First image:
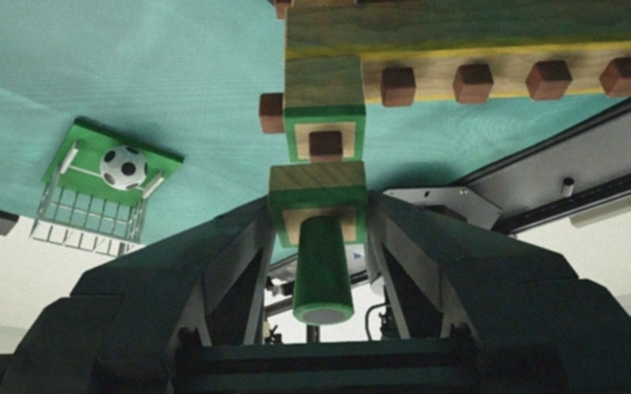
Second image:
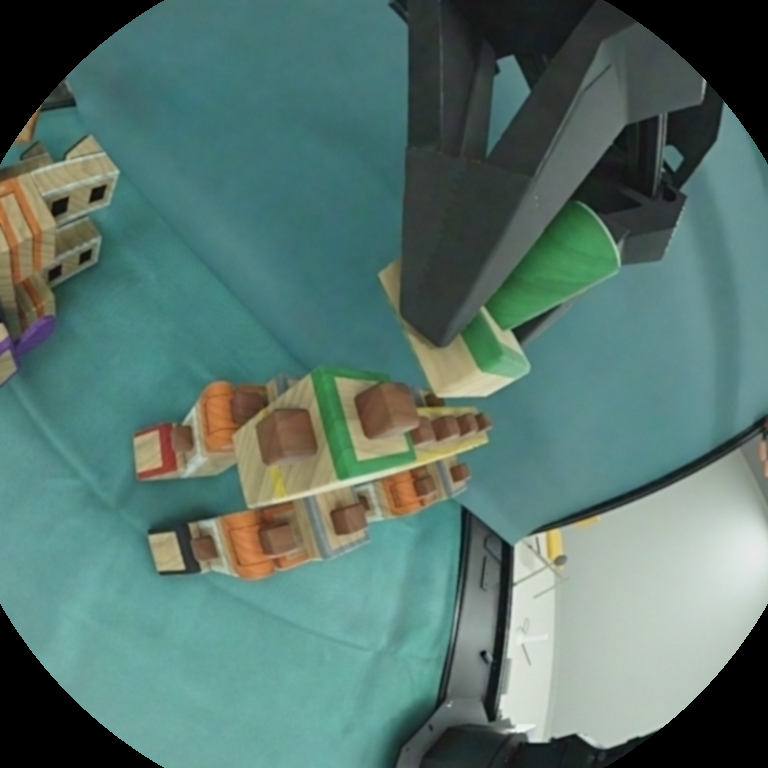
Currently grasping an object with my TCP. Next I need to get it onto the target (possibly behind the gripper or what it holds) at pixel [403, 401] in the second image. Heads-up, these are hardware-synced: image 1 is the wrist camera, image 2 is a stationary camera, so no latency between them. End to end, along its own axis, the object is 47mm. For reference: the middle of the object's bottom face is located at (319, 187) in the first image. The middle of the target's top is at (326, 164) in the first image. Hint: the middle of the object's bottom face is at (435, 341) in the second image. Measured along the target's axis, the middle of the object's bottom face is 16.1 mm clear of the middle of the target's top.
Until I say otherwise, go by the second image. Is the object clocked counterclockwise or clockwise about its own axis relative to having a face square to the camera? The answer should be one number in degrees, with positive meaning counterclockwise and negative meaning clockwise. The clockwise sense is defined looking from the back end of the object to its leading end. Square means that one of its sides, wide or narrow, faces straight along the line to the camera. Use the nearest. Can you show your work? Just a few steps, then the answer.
Across its leading end, its midline runs from (410, 292) to (463, 398)
Square to the camera, that would run from (399, 289) to (469, 394)
So it's rolled about 22° clockwise
=> -22

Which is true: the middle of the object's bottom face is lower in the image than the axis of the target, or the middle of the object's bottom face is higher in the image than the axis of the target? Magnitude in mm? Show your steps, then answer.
Leading end at (435, 341), target at (403, 401)
Gap along the axis ≈ 16.1 mm
Pushed straight on, it lands at (387, 370)
Its miss has a component of 35.9 px up in the image
Scale that way ≈ 3.7 px/mm
Offset = 35.9 / 3.7 = 9.7 mm
=> Higher, 9.7 mm

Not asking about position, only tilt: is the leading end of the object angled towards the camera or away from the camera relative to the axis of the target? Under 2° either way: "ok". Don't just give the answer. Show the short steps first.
If it were straight, the object would be seen about 70° from end-on
It's seen about 71° from end-on
Its back end leans 71 - 70 = 1° away from the camera, so its leading end points towards the camera
=> ok

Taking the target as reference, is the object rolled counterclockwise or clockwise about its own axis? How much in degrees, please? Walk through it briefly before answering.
Across its leading end, its midline runs from (410, 292) to (463, 398)
Matched to the target, that would run from (411, 293) to (462, 398)
So it's rolled about 2° counterclockwise
=> Counterclockwise, 2°

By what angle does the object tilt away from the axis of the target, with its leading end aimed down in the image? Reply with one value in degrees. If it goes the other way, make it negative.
+3

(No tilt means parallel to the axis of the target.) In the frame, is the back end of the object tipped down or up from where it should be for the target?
up
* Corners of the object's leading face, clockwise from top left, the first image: (268, 164), (364, 157), (363, 208), (281, 213)
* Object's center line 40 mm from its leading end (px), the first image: (322, 294)
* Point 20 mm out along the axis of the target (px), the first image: (328, 209)
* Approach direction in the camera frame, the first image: [-0.02, -0.87, 0.50]
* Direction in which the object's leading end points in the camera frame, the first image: [-0.02, -0.84, 0.55]
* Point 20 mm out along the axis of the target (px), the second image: (467, 369)
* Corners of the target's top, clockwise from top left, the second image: (382, 379), (409, 382), (423, 422), (397, 425)
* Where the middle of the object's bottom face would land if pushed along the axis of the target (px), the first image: (318, 150)

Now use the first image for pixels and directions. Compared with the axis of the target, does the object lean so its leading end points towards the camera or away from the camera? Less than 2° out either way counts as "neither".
Away

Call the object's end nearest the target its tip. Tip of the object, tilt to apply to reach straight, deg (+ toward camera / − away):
3°

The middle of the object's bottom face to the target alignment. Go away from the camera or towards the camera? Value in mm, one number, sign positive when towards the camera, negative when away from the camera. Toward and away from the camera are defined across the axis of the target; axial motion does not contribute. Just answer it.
-9.3

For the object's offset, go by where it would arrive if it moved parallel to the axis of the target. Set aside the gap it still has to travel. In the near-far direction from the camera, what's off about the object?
It's too near the camera.
